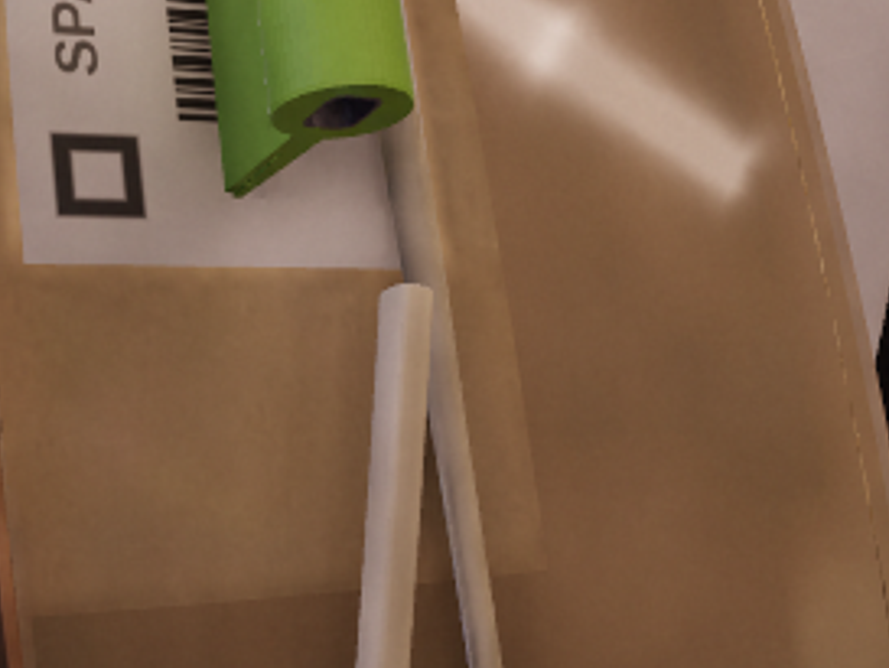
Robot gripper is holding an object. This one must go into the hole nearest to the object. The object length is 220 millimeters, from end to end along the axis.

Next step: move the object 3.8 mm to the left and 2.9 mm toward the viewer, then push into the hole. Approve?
Not yet. Tilt the object's rear end 10° to the right, pivoting on its leading end. Then make that move, and guide it straight in.
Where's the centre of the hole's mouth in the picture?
[342, 113]
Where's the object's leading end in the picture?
[406, 289]
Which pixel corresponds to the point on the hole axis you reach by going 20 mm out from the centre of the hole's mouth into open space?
[368, 319]
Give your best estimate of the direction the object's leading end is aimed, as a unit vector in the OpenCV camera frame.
[0.07, -0.96, 0.26]
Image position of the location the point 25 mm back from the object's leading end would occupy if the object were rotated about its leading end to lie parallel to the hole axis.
[440, 559]
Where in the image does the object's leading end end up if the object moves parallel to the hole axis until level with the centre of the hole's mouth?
[383, 118]
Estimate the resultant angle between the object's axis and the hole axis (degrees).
10°
